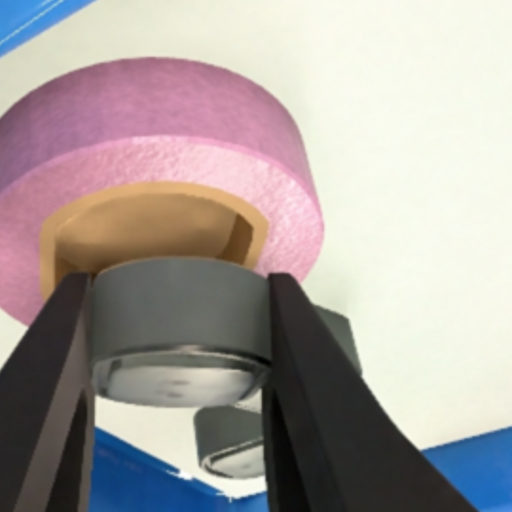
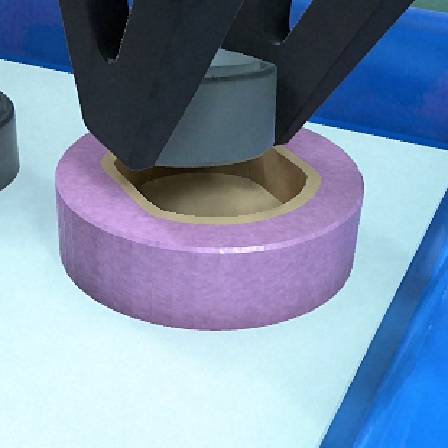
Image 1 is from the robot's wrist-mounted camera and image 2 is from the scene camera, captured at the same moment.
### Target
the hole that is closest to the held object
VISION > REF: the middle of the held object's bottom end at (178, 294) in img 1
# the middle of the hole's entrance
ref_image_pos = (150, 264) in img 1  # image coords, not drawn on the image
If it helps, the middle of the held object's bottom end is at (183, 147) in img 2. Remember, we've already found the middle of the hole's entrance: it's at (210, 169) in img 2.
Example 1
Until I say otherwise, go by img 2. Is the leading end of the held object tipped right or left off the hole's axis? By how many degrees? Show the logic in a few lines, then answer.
Leading end at (183, 147)
10 mm back along its center line: (184, 81)
If it were straight, that would be at (185, 85)
The difference has a component of 1.6 px left
At about 6.62 px/mm, that's 1.6 / 6.62 = 0.2 mm
Its rear end leans asin(0.2 / 10) = 1° that way, so its leading end points right
=> 1° right
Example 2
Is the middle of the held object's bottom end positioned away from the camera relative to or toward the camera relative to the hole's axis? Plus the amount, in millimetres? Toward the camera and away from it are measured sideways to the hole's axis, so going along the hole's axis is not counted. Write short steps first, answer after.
Img 2: leading end at (183, 147), hole at (210, 169)
Img 1: leading end at (178, 294), hole at (150, 264)
Let g be the gap along the axis, d the offset away from img 2's camera, and s the offset to the right in img 2
s ≈ -4.3 mm
In img 2 it looks 3.3 mm out along the axis: 0.9 g + 0.44 d + 0.01 s = 3.3
In img 1 it looks 3.5 mm across the axis (right is positive): -0.63 d - 0.77 s = 3.5
Solving: g = 3.9 mm, d = -0.3 mm
=> 0.3 mm toward
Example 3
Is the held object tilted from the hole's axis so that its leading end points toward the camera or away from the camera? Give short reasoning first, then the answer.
Leading end at (183, 147)
10 mm back along its center line: (184, 81)
If it were straight, that would be at (185, 85)
The difference has a component of 5.0 px away from the camera
At about 2.52 px/mm, that's 5.0 / 2.52 = 2.0 mm
Its rear end leans asin(2.0 / 10) = 12° that way, so its leading end points toward the camera
=> Toward
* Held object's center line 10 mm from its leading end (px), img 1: (178, 362)
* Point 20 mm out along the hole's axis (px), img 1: (163, 393)
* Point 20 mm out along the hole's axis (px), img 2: (215, 45)
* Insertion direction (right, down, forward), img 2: [-0.03, 0.80, 0.60]
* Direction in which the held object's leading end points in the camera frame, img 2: [-0.01, 0.90, 0.43]
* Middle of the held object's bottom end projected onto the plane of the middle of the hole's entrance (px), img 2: (183, 169)
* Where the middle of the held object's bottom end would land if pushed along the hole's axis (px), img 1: (175, 272)
